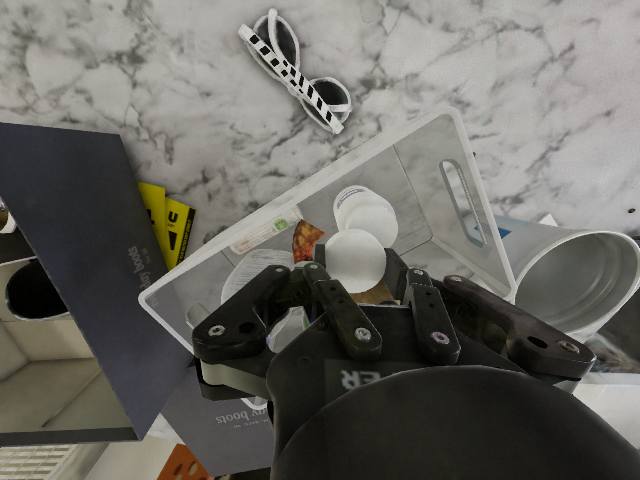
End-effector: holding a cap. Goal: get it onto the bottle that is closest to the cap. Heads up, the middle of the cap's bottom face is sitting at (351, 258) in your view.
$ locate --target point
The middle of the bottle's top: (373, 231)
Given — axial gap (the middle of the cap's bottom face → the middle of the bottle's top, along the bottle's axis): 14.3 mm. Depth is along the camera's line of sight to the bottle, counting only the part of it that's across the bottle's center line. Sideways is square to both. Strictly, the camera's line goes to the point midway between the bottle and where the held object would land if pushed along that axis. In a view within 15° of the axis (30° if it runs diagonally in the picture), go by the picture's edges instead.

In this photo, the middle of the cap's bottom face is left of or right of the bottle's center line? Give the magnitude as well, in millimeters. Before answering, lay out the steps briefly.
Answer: Leading end at (351, 258), bottle at (373, 231)
Gap along the axis ≈ 14.3 mm
Pushed straight on, it lands at (349, 250)
Its miss has a component of 29.7 px left
Scale that way ≈ 1.23 px/mm
Offset = 29.7 / 1.23 = 24.1 mm
Answer: 24.1 mm left
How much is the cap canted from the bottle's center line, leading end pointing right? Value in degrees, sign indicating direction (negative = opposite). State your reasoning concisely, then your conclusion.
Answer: Leading end at (351, 258)
10 mm back along its center line: (353, 263)
If it were straight, that would be at (353, 263)
The difference has a component of 0.5 px right
At about 1.37 px/mm, that's 0.5 / 1.37 = 0.4 mm
Its back end leans asin(0.4 / 10) = 2° that way, so its leading end points left
Answer: -2
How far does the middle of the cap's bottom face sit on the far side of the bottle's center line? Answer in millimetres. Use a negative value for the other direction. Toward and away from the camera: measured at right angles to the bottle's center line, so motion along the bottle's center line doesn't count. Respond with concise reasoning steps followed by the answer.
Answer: Leading end at (351, 258), bottle at (373, 231)
Gap along the axis ≈ 14.3 mm
Pushed straight on, it lands at (349, 250)
Its miss has a component of 6.4 px farther from the camera
Scale that way ≈ 1.12 px/mm
Offset = 6.4 / 1.12 = 5.7 mm
Answer: 5.7
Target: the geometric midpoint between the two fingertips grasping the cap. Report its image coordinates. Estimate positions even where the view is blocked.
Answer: (351, 257)
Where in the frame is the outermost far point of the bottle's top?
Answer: (382, 252)
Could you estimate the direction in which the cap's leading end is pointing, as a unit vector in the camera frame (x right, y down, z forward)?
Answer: [-0.01, -0.28, 0.96]
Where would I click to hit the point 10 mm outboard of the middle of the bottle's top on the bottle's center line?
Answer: (376, 236)
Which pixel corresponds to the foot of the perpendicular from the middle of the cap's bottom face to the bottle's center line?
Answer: (377, 237)
